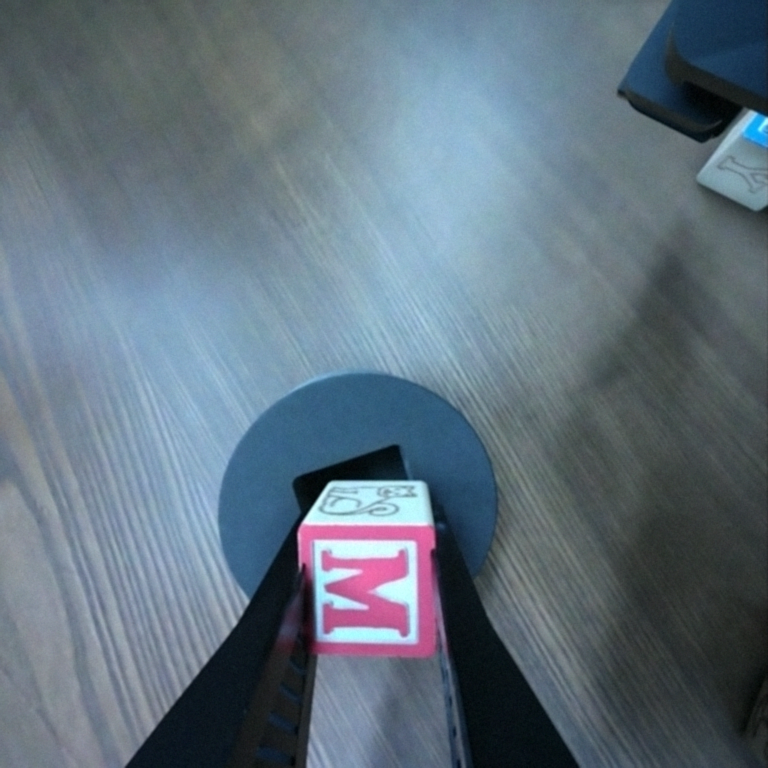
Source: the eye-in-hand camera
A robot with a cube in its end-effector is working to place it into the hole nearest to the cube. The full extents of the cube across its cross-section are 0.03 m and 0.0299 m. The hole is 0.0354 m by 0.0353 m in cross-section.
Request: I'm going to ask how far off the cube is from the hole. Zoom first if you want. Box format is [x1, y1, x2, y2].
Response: [220, 380, 530, 690]
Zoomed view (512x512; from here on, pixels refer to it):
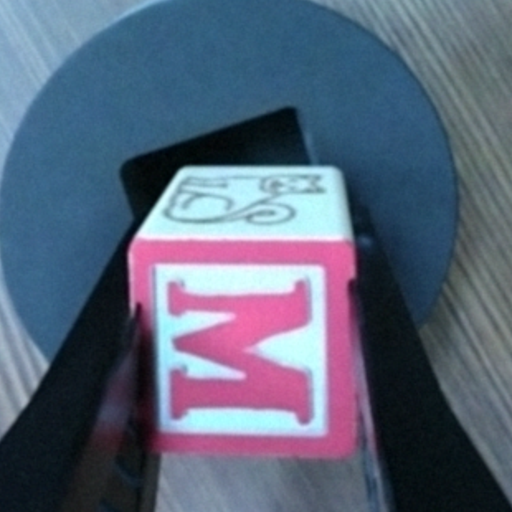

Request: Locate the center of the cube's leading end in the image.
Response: (261, 248)

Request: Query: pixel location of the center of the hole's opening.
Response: (237, 220)

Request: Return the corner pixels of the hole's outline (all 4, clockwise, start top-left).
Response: (115, 163), (300, 102), (352, 274), (174, 338)

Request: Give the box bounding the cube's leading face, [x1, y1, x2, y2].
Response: [176, 166, 346, 330]

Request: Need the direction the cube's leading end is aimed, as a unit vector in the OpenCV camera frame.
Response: [0.06, -0.05, 1.00]

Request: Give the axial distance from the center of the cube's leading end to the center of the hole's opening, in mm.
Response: 5.0

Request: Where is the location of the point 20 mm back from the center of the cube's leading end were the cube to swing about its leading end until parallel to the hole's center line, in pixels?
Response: (274, 310)

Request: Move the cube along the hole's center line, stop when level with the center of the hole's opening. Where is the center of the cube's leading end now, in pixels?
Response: (258, 235)

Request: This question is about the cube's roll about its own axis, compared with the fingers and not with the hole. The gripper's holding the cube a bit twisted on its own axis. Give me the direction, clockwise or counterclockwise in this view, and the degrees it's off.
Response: Clockwise, 2°

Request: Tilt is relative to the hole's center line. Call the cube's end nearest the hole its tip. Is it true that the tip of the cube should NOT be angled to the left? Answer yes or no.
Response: no

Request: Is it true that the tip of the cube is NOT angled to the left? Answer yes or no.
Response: yes

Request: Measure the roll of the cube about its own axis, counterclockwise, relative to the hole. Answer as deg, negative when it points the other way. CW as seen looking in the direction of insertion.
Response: -16

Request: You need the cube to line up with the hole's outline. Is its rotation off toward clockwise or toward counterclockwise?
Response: It's off toward clockwise.

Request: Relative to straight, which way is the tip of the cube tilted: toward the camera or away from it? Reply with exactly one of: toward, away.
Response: away

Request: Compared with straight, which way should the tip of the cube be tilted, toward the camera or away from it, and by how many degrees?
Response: Toward the camera, 3°

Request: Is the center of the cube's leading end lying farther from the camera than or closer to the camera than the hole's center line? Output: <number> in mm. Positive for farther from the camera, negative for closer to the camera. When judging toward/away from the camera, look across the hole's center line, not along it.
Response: 3.7

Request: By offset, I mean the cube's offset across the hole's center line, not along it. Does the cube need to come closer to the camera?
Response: Yes.
